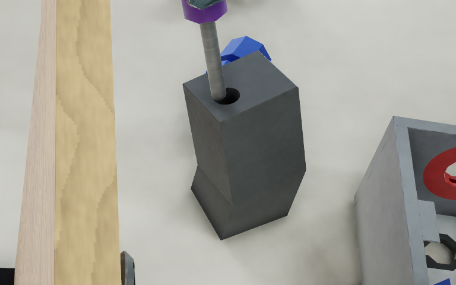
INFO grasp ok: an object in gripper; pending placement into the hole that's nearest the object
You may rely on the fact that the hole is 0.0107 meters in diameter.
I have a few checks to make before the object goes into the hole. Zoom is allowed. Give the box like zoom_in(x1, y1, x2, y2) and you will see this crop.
zoom_in(160, 50, 260, 150)
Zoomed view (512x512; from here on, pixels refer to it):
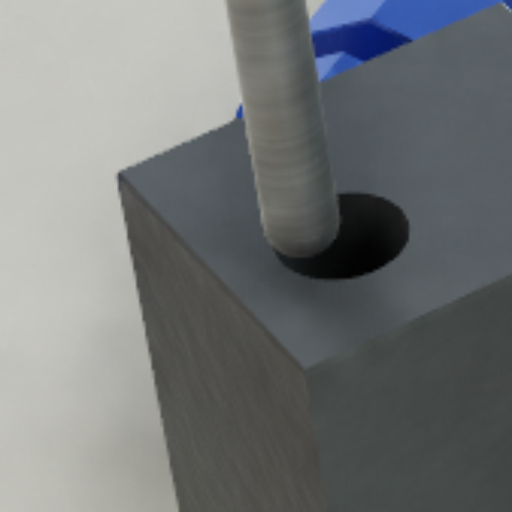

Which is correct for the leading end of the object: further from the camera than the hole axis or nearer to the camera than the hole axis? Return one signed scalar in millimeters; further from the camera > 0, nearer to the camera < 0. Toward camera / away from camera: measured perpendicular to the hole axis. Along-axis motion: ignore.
-2.2

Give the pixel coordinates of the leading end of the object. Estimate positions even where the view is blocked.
[306, 249]

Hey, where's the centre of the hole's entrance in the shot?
[341, 235]

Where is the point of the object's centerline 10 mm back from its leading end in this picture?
[289, 147]

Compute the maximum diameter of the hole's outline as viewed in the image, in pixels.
138

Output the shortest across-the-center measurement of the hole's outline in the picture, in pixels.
86

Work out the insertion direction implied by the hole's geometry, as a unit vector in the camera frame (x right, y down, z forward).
[0.12, 0.74, 0.66]

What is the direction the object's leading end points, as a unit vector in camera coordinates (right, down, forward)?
[0.12, 0.75, 0.65]

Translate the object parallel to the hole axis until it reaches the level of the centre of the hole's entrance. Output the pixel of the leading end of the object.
[307, 258]
